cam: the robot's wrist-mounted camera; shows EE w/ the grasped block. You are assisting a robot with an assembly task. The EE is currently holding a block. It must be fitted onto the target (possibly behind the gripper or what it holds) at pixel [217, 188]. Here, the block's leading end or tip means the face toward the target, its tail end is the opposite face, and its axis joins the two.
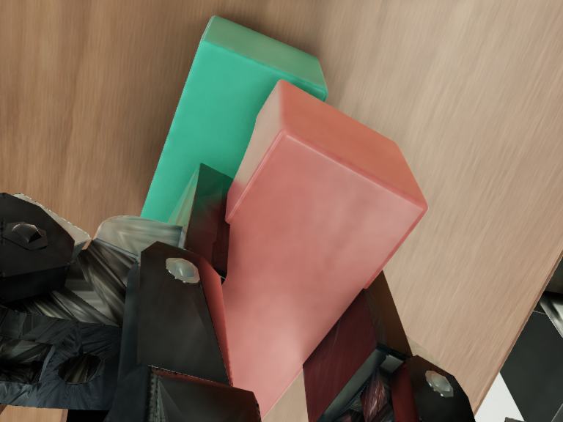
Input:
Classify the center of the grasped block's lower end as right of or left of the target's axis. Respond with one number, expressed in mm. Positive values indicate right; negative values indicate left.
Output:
11.9
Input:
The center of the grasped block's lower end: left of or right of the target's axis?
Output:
right
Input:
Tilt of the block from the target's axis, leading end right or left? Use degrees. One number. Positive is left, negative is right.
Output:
0
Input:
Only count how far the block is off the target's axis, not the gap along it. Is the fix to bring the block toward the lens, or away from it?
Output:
Toward the lens, 5.7 mm.
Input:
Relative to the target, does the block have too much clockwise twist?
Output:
Yes.
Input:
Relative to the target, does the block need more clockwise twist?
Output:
No.
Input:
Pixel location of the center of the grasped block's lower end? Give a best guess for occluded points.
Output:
(269, 221)
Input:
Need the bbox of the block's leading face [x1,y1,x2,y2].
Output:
[154, 75, 399, 334]
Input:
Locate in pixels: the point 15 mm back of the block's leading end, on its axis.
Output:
(269, 258)
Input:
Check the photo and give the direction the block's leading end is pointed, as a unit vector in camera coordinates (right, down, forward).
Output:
[-0.02, -0.48, 0.87]
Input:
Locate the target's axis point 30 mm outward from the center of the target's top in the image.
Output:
(206, 263)
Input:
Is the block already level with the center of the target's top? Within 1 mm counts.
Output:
no
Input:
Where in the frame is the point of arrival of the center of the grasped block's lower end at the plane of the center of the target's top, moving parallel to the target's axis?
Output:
(268, 214)
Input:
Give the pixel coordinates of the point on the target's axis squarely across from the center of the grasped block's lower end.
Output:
(216, 195)
